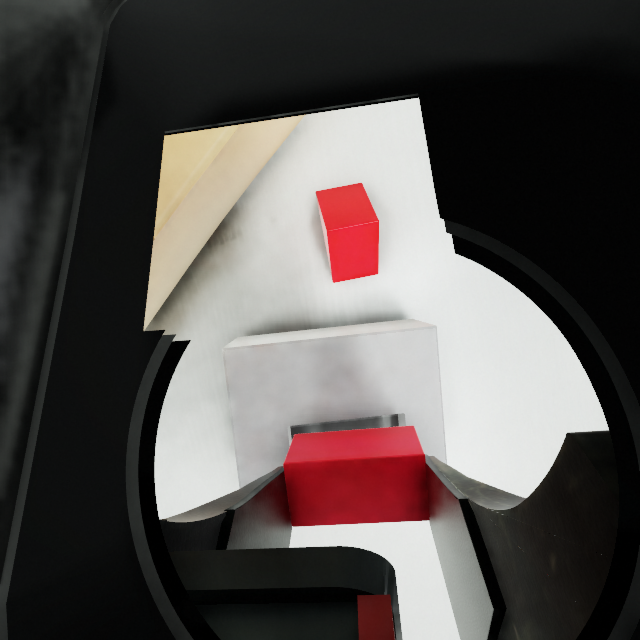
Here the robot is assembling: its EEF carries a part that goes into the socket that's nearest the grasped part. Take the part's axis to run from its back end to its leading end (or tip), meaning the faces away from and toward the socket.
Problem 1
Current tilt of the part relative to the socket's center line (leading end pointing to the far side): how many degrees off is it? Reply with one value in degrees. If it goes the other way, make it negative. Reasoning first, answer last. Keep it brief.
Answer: If it were straight, the part would be seen about 26° from end-on
It's seen about 27° from end-on
Its back end leans 27 - 26 = 1° to the far side, so its leading end points to the near side
Answer: -1
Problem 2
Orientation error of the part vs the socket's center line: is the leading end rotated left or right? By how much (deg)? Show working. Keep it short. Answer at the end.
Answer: Leading end at x=356, y=457
20 mm back along its center line: x=356, y=483
If it were straight, that would be at x=363, y=481
The difference has a component of 7.4 px left
At about 2.72 px/mm, that's 7.4 / 2.72 = 2.7 mm
Its back end leans asin(2.7 / 20) = 8° that way, so its leading end points right
Answer: 8 deg right
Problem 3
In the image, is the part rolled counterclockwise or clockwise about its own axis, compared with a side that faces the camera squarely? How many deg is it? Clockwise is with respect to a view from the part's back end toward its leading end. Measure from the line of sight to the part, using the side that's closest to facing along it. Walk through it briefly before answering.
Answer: Across its leading end, its midline runs from x=297, y=461 to x=416, y=453
Square to the camera, that would run from x=297, y=455 to x=417, y=459
So it's rolled about 6° counterclockwise
Answer: 6 deg counterclockwise
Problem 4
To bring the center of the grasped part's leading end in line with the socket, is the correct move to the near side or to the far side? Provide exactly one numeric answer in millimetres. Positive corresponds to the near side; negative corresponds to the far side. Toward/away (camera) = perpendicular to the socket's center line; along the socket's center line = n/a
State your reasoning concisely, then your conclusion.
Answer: Leading end at x=356, y=457, socket at x=349, y=449
Gap along the axis ≈ 12.1 mm
Pushed straight in, it lands at x=352, y=445
Its miss has a component of 2.9 px to the near side
Scale that way ≈ 2.14 px/mm
Offset = 2.9 / 2.14 = 1.4 mm
Answer: -1.4
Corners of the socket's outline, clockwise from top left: x=287, y=426, x=404, y=413, x=409, y=472, x=294, y=485
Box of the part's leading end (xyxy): [293, 424, 419, 488]
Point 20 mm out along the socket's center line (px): x=354, y=470
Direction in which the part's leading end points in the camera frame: [0.09, -0.13, 0.99]
